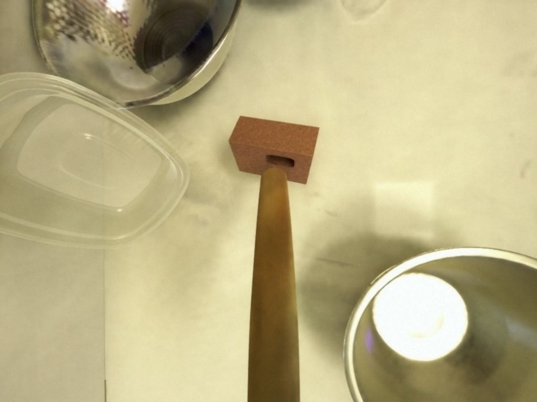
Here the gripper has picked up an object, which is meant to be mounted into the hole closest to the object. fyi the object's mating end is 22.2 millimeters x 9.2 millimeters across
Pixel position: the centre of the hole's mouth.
[279, 161]
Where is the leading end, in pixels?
[273, 171]
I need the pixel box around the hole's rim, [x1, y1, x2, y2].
[265, 154, 294, 167]
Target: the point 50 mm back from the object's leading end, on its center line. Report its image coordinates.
[273, 223]
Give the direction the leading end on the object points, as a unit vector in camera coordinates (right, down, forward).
[0.02, -0.81, 0.59]
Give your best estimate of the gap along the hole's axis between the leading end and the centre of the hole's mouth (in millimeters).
16 mm
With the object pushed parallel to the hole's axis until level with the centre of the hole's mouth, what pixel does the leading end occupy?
[278, 156]
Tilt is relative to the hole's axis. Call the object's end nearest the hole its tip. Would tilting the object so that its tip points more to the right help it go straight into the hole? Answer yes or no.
yes
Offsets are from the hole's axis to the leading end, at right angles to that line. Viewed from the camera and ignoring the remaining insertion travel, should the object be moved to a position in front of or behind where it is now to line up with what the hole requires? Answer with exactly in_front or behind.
behind
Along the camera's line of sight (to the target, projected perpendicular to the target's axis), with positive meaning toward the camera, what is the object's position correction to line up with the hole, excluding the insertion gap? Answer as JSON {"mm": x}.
{"mm": -5}
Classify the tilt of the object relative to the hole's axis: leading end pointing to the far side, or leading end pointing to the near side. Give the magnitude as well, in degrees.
far side, 14°
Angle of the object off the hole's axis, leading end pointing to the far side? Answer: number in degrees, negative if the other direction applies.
14
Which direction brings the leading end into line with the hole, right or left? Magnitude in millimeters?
right, 2 mm
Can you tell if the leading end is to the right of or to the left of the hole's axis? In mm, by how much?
left, 2 mm
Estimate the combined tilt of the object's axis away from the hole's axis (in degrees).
19°
